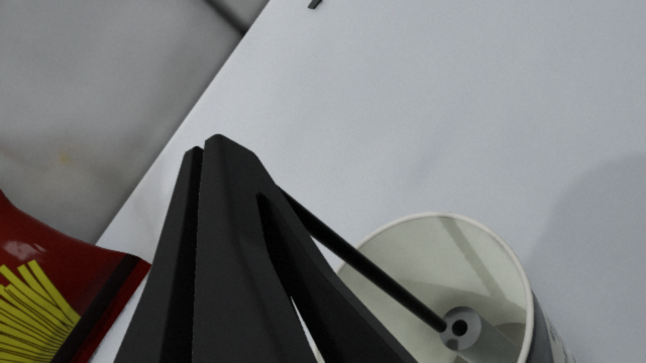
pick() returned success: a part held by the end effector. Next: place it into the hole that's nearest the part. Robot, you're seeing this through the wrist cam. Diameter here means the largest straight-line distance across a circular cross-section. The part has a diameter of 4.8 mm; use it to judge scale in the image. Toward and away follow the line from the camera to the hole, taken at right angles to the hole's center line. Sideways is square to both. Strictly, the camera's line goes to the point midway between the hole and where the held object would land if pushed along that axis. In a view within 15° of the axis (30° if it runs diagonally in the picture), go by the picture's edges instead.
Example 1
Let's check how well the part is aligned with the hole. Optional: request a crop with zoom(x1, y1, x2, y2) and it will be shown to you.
zoom(380, 253, 490, 363)
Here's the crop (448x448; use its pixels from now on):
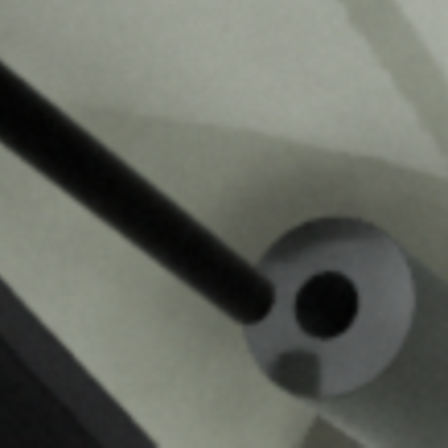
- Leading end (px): (248, 297)
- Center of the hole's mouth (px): (326, 305)
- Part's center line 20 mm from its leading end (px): (146, 217)
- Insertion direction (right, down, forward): [0.57, 0.47, 0.67]
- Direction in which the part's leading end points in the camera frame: [0.53, 0.48, 0.70]
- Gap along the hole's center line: 10.9 mm
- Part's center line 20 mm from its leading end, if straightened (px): (135, 216)
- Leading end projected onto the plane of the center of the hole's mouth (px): (304, 337)
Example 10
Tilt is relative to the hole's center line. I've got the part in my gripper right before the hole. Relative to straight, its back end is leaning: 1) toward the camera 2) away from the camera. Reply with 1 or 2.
1
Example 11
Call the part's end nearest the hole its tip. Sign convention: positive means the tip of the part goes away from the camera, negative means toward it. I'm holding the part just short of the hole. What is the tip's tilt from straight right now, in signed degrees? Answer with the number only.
3
